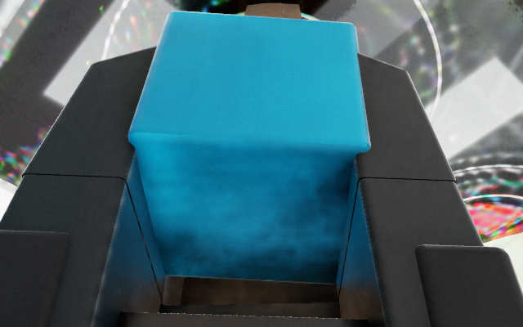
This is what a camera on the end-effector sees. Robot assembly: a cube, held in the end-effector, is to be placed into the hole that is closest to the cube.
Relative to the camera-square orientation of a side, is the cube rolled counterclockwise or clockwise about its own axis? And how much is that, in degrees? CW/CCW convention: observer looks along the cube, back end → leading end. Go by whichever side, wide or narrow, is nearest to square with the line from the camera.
0.5° clockwise
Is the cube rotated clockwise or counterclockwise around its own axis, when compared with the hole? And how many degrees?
1.0° clockwise
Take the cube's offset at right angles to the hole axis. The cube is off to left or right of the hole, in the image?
Left
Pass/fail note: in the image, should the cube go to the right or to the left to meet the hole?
To the right
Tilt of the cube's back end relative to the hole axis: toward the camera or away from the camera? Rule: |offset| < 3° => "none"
none
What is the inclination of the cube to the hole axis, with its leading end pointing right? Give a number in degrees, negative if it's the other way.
-5.9
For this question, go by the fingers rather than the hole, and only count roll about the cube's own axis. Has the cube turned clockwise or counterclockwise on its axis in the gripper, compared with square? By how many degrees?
2.7° clockwise
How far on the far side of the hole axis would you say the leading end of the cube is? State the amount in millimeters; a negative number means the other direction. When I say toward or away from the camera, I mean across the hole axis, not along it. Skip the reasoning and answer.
1
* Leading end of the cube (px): [249, 209]
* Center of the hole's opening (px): [263, 225]
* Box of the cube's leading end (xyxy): [145, 142, 340, 292]
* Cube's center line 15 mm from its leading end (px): [254, 147]
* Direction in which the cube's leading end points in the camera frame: [-0.06, 0.71, 0.70]
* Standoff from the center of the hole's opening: 4 mm
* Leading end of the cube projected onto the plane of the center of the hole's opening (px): [250, 223]
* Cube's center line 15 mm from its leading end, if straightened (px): [244, 145]
